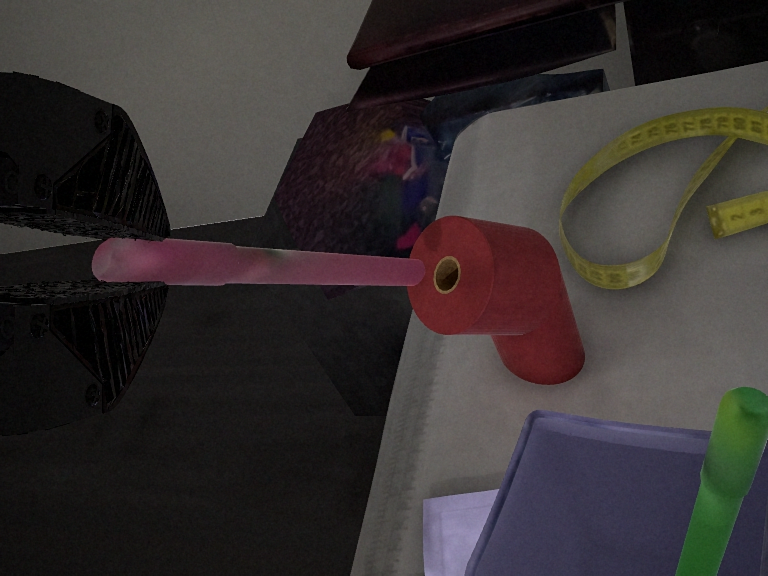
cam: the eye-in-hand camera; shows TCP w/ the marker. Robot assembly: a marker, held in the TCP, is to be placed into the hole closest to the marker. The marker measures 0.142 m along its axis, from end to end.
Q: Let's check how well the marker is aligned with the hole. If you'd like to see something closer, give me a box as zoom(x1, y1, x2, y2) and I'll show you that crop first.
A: zoom(340, 190, 520, 370)
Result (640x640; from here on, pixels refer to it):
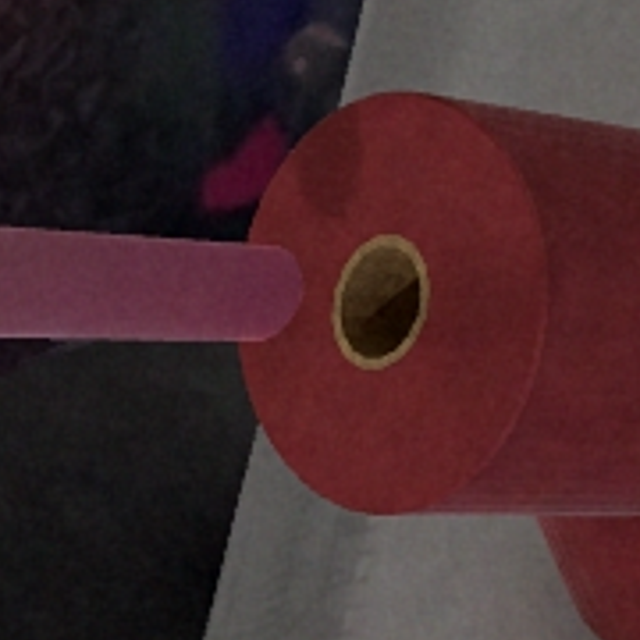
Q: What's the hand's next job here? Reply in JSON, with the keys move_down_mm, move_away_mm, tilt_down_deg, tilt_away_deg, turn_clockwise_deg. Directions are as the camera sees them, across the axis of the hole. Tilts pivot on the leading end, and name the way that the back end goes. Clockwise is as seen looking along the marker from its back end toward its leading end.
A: {"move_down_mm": 0.1, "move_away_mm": -1.8, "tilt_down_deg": -1, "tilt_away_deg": 12, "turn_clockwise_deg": 0}
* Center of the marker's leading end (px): (280, 292)
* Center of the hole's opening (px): (379, 302)
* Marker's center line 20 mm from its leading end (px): (177, 287)
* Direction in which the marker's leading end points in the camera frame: [0.60, 0.01, 0.80]
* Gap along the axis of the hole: 15 mm
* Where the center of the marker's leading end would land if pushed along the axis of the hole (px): (368, 300)
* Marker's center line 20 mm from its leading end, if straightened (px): (150, 281)
